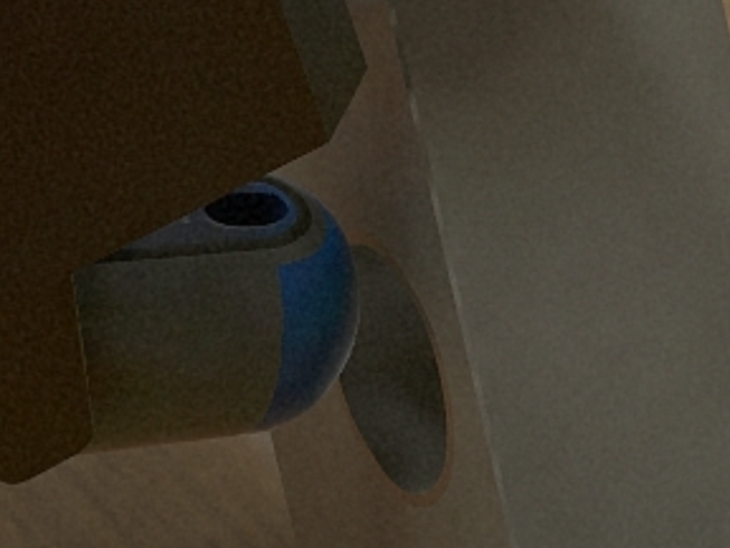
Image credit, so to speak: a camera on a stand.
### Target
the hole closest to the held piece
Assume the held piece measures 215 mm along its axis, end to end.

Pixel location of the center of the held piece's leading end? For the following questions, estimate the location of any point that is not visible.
[339, 291]
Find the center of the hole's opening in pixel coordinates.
[384, 369]
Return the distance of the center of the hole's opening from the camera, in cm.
25.8 cm
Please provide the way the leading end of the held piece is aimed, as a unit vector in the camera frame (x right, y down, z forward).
[0.85, -0.05, 0.52]
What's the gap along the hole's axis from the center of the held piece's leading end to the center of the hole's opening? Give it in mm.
5 mm
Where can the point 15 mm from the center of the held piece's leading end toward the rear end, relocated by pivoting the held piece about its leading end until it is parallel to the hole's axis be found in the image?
[234, 320]
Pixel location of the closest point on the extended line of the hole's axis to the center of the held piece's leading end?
[349, 380]
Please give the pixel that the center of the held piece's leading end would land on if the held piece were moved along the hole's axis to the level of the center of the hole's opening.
[375, 281]
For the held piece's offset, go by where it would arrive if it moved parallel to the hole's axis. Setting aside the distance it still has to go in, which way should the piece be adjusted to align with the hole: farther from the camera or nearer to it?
Farther
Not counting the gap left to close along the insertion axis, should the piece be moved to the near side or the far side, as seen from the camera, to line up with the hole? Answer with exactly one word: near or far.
far
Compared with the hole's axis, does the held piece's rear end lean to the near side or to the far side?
near side
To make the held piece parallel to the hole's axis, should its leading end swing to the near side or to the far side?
near side
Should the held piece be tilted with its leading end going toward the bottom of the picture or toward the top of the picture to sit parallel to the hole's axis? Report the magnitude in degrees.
up, 9 degrees
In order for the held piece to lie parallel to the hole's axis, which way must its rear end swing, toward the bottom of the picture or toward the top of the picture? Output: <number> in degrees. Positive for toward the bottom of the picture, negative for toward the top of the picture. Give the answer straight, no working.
9
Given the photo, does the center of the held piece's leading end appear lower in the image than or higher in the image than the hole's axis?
higher
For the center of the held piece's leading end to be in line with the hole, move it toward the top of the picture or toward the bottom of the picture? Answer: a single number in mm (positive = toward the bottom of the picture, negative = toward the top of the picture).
12
